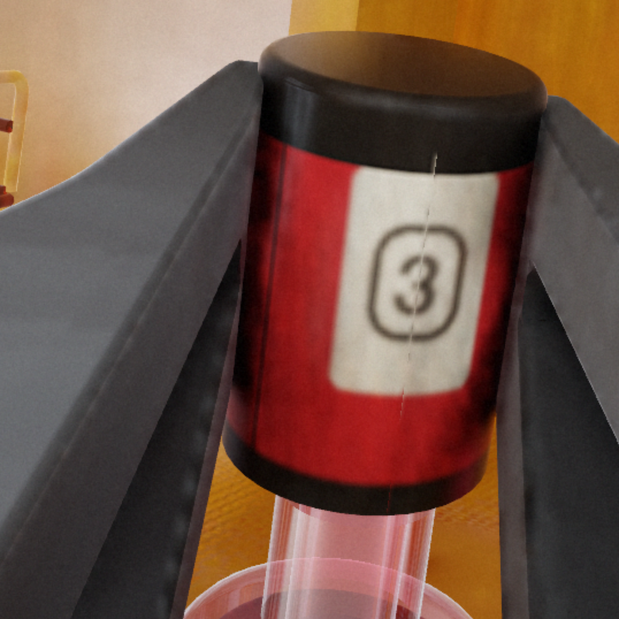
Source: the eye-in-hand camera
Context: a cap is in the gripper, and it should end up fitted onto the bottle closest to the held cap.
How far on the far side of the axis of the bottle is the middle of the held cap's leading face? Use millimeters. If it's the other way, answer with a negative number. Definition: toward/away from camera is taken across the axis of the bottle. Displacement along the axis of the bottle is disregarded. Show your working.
Bottom at (356, 440), bottle at (357, 488)
Gap along the axis ≈ 3.9 mm
Pushed straight on, it lands at (350, 486)
Its miss has a component of 0.9 px farther from the camera
Scale that way ≈ 5.57 px/mm
Offset = 0.9 / 5.57 = 0.2 mm
Final answer: 0.2
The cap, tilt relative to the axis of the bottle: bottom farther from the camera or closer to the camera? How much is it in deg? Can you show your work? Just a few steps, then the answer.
If it were straight, the cap would be seen about 66° from end-on
It's seen about 61° from end-on
Its top leans 66 - 61 = 5° closer to the camera, so its bottom points farther from the camera
Final answer: Farther, 5°
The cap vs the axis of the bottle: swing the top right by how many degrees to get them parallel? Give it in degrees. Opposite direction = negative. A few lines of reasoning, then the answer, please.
Bottom at (356, 440)
30 mm back along its center line: (403, 83)
If it were straight, that would be at (404, 77)
The difference has a component of 0.5 px left
At about 12.96 px/mm, that's 0.5 / 12.96 = 0.0 mm
Its top leans asin(0.0 / 30) = 0° that way
Final answer: 0
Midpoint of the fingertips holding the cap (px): (391, 143)
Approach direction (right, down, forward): [-0.13, 0.98, 0.13]
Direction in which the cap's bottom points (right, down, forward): [-0.13, 0.97, 0.21]
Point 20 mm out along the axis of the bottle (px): (389, 251)
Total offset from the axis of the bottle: 0.6 mm
